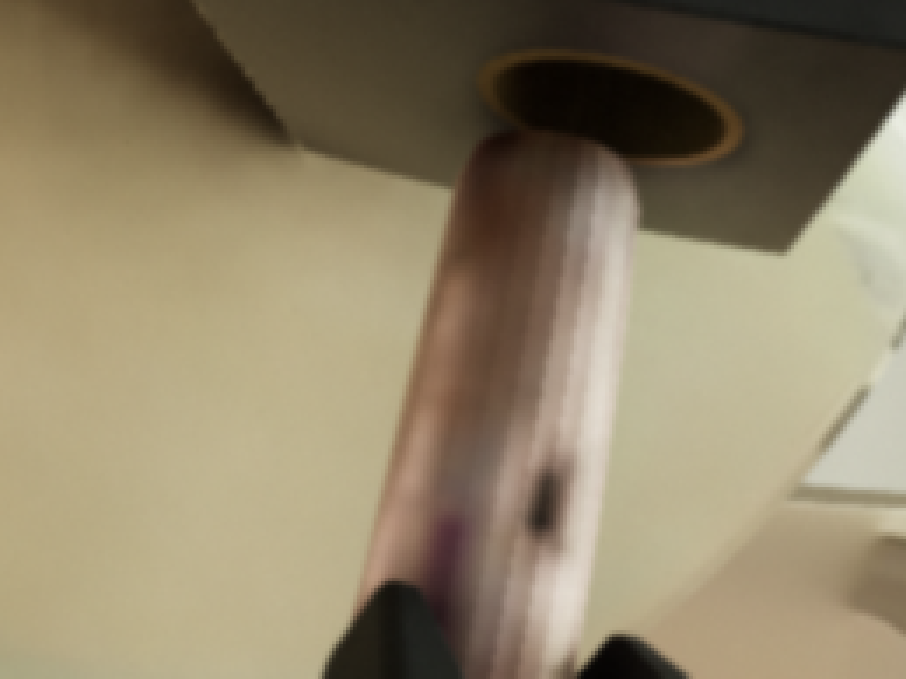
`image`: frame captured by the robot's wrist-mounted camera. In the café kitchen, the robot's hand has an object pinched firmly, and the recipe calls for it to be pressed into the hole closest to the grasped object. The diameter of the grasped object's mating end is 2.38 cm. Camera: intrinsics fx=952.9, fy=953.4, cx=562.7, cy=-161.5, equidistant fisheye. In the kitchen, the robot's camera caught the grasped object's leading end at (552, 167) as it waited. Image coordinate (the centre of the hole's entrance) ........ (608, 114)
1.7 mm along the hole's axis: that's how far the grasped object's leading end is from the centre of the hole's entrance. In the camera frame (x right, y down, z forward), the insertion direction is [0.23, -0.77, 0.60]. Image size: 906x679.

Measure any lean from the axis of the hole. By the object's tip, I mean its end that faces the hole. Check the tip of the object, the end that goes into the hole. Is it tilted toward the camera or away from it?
Away from it
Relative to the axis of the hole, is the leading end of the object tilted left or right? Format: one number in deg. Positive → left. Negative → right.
+4
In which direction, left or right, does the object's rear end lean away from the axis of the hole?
right
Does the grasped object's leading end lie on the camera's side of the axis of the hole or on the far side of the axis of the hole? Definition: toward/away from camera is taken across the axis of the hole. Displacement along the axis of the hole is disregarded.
far side
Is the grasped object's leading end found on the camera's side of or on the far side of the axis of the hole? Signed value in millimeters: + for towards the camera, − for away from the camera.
-18.6
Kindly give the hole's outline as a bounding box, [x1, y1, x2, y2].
[492, 58, 726, 158]
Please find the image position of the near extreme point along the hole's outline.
(622, 66)
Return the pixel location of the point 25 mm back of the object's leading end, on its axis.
(519, 350)
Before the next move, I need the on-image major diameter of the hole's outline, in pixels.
238
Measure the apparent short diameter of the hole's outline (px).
88
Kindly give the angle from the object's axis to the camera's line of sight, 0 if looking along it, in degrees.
64
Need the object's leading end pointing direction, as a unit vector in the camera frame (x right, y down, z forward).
[0.15, -0.69, 0.71]
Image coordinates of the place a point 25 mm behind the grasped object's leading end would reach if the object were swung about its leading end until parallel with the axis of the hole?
(503, 352)
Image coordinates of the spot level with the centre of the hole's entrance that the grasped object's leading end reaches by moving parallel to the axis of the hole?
(555, 154)
